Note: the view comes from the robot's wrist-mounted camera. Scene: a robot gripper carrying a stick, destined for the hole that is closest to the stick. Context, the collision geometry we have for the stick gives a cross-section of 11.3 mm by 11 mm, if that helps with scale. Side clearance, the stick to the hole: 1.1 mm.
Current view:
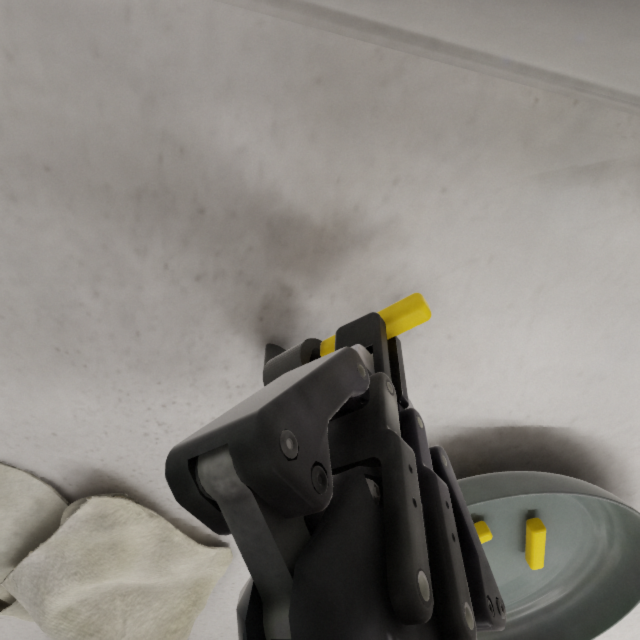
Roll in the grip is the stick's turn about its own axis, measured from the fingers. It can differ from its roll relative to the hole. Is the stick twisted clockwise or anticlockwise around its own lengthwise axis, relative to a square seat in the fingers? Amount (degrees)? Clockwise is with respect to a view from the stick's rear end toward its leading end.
Clockwise, 3 deg

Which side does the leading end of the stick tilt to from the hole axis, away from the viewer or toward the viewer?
Toward

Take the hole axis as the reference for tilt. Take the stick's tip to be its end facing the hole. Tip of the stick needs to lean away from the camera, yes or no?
Yes

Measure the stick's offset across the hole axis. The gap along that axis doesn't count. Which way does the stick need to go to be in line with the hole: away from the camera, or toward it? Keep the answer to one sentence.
It needs to go toward the camera.

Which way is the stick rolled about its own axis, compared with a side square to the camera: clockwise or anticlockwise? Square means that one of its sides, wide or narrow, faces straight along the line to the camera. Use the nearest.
Anticlockwise
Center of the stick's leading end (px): (324, 355)
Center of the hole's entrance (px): (320, 363)
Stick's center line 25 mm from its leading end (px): (370, 332)
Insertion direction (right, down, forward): [-0.70, 0.41, 0.58]
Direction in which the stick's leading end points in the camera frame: [-0.82, 0.45, 0.36]
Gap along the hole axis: 2.0 mm
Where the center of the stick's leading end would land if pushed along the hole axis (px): (321, 357)
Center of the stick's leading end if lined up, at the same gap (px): (323, 362)
